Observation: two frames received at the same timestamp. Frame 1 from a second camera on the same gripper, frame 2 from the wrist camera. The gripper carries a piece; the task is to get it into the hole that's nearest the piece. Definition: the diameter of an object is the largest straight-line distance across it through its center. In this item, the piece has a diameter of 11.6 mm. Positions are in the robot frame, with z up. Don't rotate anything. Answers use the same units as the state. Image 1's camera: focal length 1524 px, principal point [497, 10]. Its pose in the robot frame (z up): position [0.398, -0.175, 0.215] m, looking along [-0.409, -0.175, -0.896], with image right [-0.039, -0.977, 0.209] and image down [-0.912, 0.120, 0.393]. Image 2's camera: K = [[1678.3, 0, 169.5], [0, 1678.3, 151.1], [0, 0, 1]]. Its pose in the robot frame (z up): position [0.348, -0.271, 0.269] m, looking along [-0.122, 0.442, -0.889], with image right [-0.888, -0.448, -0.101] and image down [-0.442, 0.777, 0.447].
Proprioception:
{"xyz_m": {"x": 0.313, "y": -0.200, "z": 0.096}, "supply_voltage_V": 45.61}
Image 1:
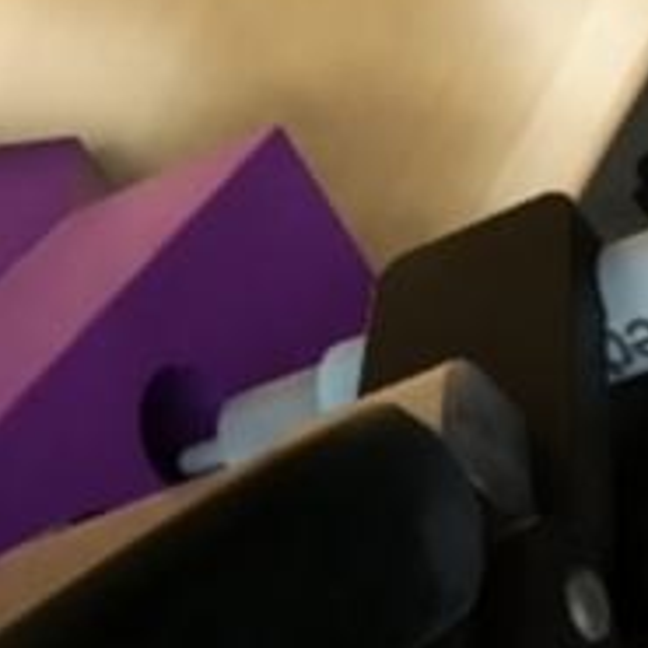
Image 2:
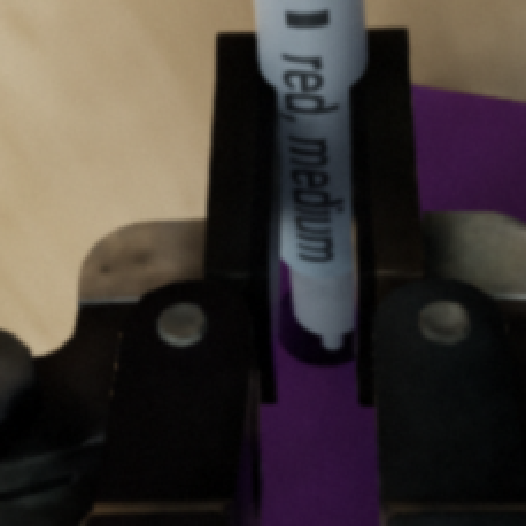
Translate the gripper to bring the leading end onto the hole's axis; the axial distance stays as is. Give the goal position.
{"x": 0.315, "y": -0.201, "z": 0.092}
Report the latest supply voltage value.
45.61 V
